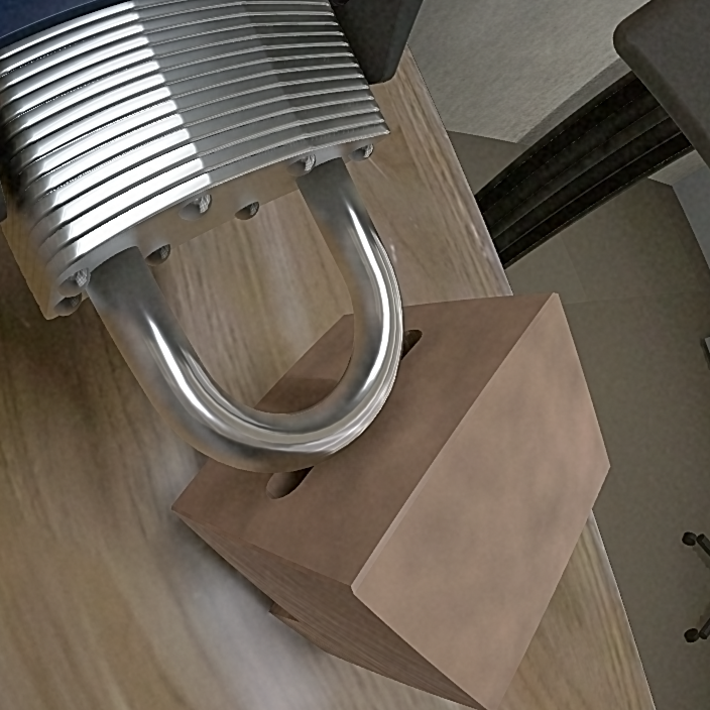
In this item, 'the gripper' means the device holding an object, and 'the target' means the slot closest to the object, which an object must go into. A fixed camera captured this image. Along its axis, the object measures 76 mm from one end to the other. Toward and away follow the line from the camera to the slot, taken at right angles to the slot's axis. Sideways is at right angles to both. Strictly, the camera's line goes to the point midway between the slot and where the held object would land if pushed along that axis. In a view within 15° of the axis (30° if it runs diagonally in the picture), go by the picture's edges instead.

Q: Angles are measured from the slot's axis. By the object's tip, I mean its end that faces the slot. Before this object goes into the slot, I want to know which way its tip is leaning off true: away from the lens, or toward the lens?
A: Toward the lens
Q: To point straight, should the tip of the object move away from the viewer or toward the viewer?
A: away
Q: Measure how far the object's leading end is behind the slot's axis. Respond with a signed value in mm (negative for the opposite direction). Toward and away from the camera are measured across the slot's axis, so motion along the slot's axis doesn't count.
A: -15.3
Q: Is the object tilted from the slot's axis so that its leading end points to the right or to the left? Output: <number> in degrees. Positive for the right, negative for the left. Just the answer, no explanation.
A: -4
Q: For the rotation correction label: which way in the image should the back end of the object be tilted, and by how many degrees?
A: Left, 4°
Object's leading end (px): [353, 441]
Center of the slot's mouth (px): [347, 403]
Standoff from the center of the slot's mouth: 2.1 mm
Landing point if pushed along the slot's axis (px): [360, 451]
